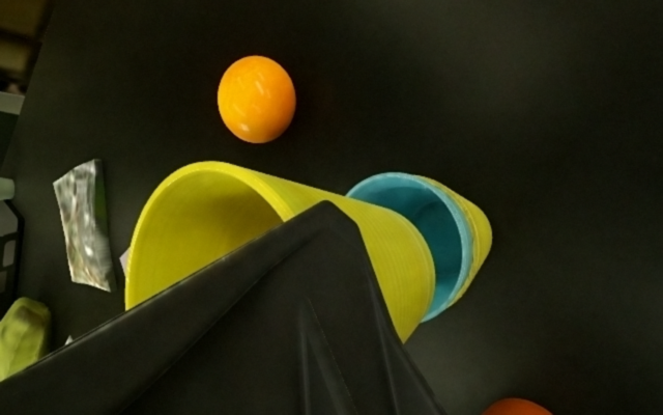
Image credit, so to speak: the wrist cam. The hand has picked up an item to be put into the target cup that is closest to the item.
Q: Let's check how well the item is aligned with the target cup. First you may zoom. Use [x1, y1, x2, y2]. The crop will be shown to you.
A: [210, 75, 550, 415]
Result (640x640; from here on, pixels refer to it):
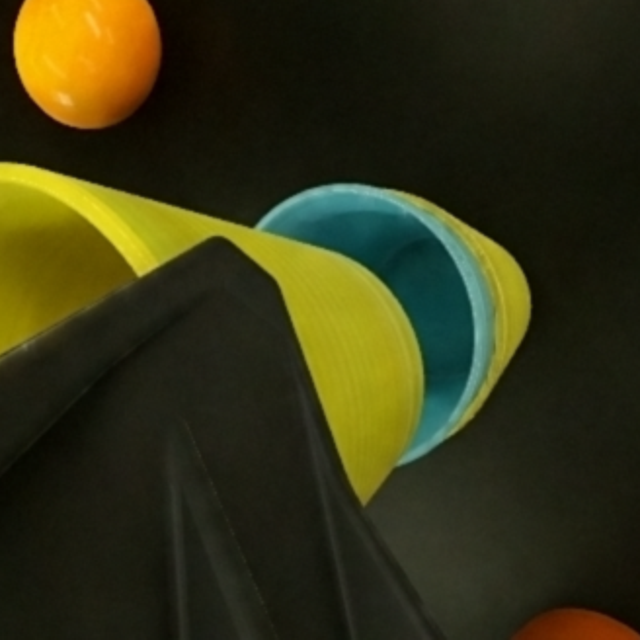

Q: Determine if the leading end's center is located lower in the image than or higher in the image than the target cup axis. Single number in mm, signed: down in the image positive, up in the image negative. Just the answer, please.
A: 8.1

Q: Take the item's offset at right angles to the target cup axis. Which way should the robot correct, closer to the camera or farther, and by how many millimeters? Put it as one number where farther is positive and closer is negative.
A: +8.2 mm

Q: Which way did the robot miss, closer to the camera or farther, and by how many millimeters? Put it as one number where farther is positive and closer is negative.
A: -8.2 mm
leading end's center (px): (306, 369)
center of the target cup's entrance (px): (337, 327)
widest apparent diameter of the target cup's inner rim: 273 px
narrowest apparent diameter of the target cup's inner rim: 240 px
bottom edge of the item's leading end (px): (339, 493)
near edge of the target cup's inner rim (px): (468, 292)
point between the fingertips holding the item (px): (212, 274)
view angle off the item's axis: 31°
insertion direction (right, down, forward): [0.59, -0.01, 0.81]
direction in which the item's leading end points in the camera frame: [0.59, -0.01, 0.81]
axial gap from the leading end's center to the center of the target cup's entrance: 35.1 mm
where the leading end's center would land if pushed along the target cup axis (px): (372, 349)
